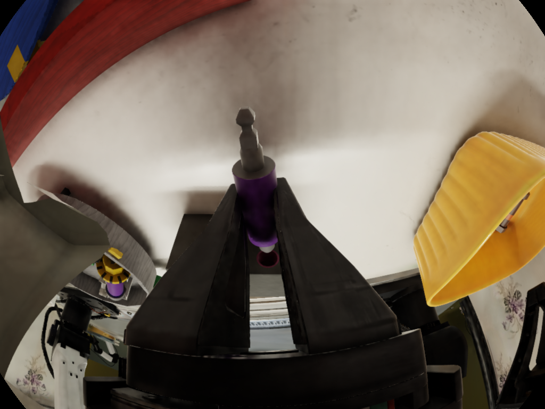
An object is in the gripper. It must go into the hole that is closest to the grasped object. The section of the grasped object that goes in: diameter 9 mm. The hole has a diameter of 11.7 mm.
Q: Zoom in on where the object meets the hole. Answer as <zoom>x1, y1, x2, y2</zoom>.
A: <zoom>210, 190, 310, 290</zoom>
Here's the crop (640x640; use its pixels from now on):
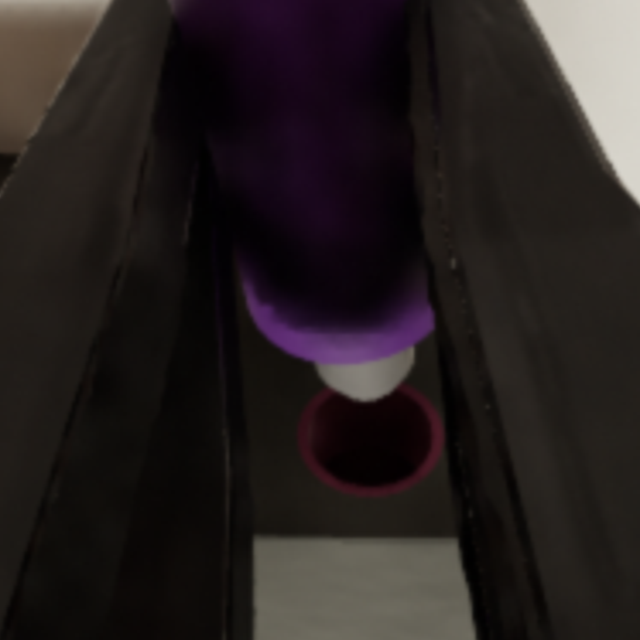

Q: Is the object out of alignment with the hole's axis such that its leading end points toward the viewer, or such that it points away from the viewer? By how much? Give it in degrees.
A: 1 deg away

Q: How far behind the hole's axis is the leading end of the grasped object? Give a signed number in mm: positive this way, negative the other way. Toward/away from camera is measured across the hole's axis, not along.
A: 2.8

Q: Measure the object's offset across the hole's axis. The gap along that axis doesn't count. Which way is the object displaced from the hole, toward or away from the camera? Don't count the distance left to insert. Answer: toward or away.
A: away

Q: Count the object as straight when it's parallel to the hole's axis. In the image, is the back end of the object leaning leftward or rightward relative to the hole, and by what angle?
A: Leftward, 6°

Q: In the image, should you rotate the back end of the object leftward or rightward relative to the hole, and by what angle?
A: Rightward, 6°

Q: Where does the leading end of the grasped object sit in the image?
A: [367, 374]

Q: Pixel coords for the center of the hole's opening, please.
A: [370, 434]

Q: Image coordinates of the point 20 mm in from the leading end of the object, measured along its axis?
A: [343, 234]

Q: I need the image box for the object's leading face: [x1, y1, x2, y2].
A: [327, 341, 408, 407]

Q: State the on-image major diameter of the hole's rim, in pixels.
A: 124

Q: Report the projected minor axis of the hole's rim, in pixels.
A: 102

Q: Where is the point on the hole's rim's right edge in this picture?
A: [432, 435]

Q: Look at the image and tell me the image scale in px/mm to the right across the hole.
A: 10.6

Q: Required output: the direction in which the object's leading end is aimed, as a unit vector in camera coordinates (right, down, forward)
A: [0.08, 0.72, 0.69]

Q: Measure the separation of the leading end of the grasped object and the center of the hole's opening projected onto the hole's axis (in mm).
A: 6.0

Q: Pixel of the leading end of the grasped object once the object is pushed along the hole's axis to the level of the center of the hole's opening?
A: [367, 410]
